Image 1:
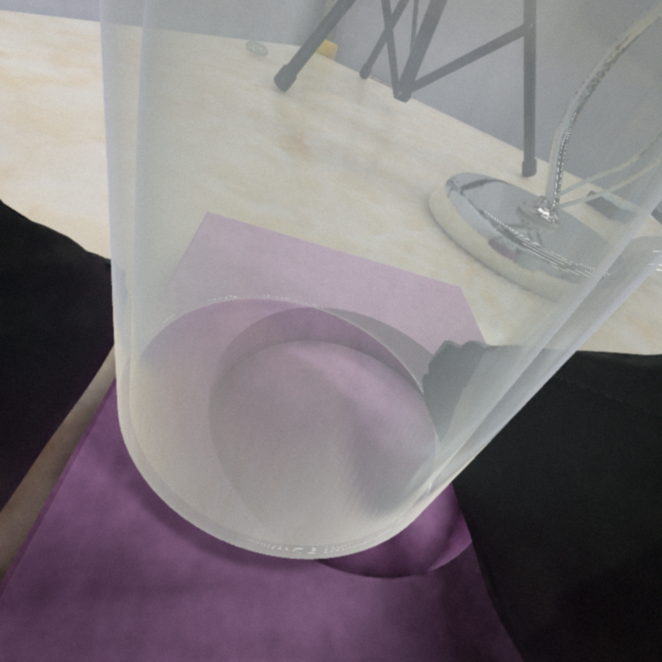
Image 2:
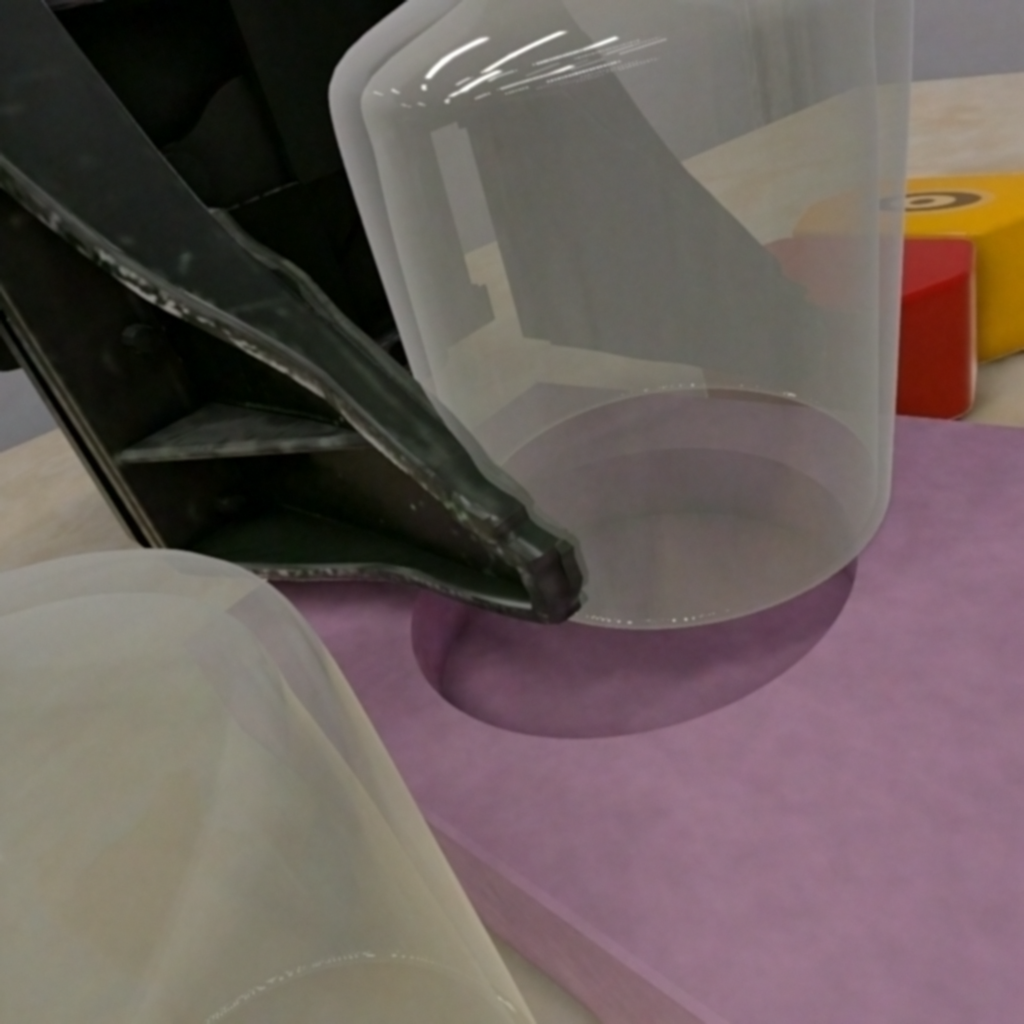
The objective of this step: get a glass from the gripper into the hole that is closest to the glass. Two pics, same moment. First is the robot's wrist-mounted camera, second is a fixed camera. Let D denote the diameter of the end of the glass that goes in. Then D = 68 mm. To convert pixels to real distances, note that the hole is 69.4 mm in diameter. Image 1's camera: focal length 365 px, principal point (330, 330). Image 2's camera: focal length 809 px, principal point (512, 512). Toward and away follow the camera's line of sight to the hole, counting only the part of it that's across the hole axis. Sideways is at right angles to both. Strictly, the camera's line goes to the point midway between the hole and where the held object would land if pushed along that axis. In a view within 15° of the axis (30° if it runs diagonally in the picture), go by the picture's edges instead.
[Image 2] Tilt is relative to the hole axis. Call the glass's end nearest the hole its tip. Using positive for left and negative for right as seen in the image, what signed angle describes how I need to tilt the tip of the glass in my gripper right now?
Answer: -4.4°
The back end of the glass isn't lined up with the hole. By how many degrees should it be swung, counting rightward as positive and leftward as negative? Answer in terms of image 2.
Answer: -4.4°
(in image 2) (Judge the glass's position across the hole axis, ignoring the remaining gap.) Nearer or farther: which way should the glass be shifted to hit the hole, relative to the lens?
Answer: Nearer
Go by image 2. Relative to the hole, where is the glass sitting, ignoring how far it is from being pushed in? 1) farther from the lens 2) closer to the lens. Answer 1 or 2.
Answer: 1
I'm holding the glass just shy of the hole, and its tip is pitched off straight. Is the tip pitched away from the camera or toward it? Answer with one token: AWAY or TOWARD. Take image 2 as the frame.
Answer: AWAY
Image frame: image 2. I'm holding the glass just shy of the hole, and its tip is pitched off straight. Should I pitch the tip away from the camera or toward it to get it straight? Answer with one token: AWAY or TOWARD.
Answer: TOWARD
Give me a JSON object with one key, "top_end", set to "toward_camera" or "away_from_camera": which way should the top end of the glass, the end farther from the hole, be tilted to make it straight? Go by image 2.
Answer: {"top_end": "away_from_camera"}
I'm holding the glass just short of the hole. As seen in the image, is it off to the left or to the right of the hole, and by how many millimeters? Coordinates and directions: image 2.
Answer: To the right, 10 mm
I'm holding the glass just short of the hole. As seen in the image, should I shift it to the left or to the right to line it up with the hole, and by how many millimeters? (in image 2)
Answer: To the left, 10 mm
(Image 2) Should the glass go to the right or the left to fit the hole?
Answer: It should go to the left.
